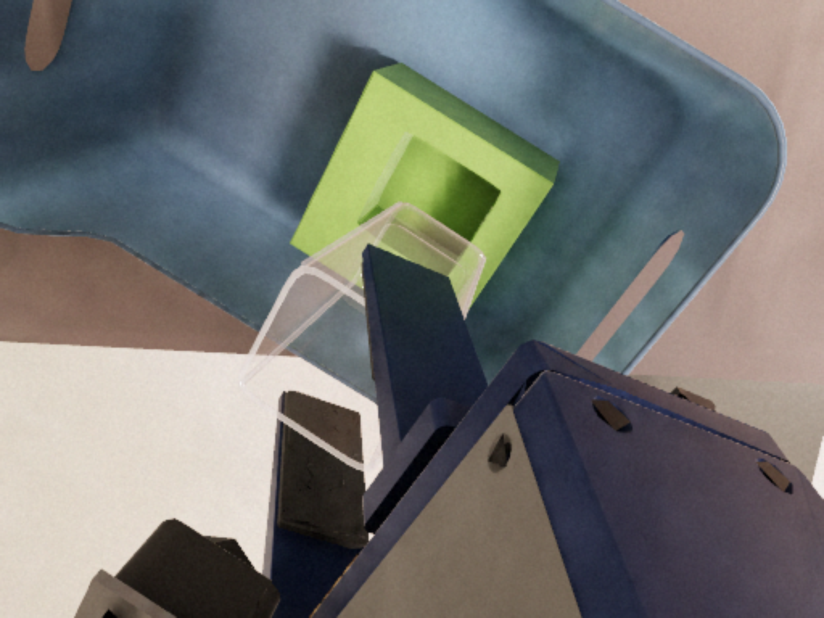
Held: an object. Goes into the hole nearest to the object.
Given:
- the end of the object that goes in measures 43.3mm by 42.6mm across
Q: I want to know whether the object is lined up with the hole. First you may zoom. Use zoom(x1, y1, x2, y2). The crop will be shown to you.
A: zoom(210, 0, 690, 480)
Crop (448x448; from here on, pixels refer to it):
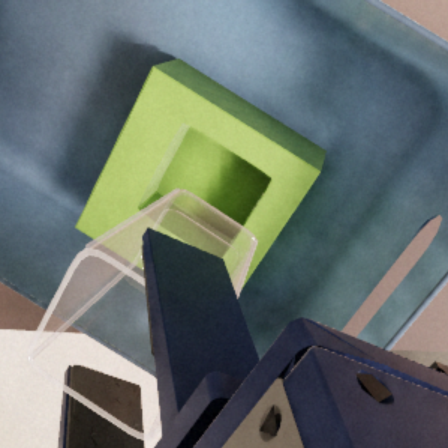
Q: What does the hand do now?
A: Shift the object 0.6 mm right and 21.7 mm toward the top of the picture. Then slide it straight in.
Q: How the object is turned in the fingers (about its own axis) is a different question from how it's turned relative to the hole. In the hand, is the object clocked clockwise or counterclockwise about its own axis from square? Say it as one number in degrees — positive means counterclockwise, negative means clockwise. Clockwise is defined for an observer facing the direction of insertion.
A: 0
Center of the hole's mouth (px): (201, 194)
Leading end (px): (196, 249)
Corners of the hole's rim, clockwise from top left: (182, 120), (274, 178), (220, 263), (134, 209)
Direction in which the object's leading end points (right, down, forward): [0.26, -0.38, 0.89]
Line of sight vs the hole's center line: 20°
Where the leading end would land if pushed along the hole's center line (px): (200, 243)
